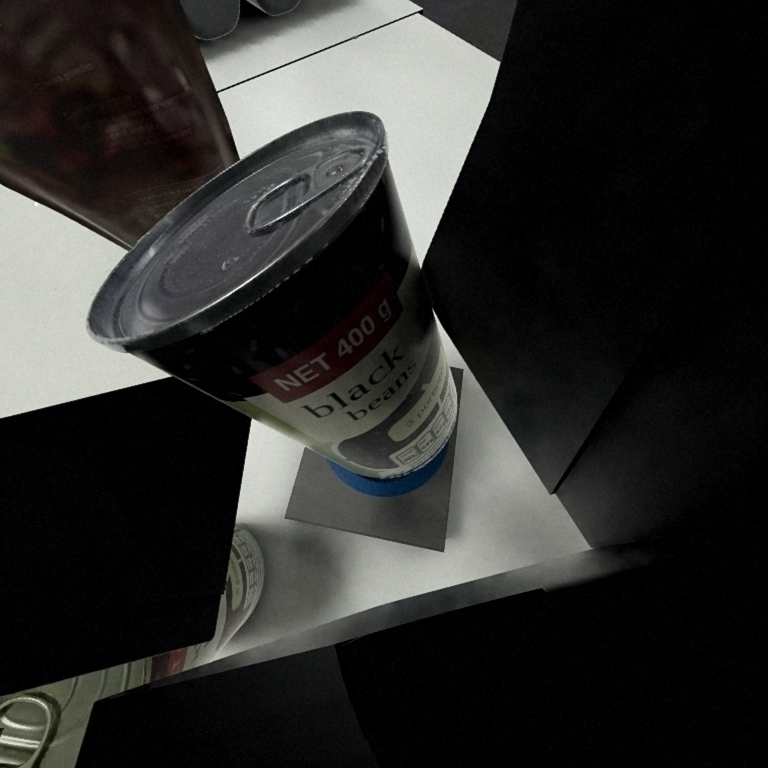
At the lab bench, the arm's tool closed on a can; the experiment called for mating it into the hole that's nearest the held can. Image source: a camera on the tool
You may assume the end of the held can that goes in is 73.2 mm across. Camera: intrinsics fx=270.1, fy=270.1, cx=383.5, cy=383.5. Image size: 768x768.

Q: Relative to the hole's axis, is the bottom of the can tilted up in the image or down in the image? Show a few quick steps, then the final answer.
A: Bottom at (388, 409)
50 mm back along its center line: (345, 355)
If it were straight, that would be at (397, 376)
The difference has a component of 25.5 px up in the image
At about 2.45 px/mm, that's 25.5 / 2.45 = 10.4 mm
Its top leans asin(10.4 / 50) = 12° that way, so its bottom points down in the image
Answer: down

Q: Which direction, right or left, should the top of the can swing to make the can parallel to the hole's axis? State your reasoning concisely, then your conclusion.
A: Bottom at (388, 409)
50 mm back along its center line: (345, 355)
If it were straight, that would be at (397, 376)
The difference has a component of 52.6 px left
At about 2.66 px/mm, that's 52.6 / 2.66 = 19.8 mm
Its top leans asin(19.8 / 50) = 23° that way, so its bottom points right
Answer: right

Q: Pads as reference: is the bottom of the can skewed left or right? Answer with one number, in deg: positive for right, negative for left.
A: 0

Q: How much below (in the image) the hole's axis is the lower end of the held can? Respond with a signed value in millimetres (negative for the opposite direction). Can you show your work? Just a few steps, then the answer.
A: Bottom at (388, 409), hole at (385, 427)
Gap along the axis ≈ 53.5 mm
Pushed straight in, it lands at (384, 427)
Its miss has a component of 0.3 px up in the image
Scale that way ≈ 1.38 px/mm
Offset = 0.3 / 1.38 = 0.2 mm
Answer: -0.2

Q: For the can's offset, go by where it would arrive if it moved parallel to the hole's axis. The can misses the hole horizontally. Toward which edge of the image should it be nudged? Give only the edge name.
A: right

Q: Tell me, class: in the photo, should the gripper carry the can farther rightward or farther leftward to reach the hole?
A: It should carry it farther rightward.
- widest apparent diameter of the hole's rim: 105 px
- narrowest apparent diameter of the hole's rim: 104 px
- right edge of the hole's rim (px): (437, 427)
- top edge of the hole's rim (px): (385, 378)
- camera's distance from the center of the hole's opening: 19.8 cm
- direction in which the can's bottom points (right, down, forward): [0.35, 0.49, 0.79]
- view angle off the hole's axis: 10°
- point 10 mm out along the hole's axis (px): (386, 424)
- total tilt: 27°
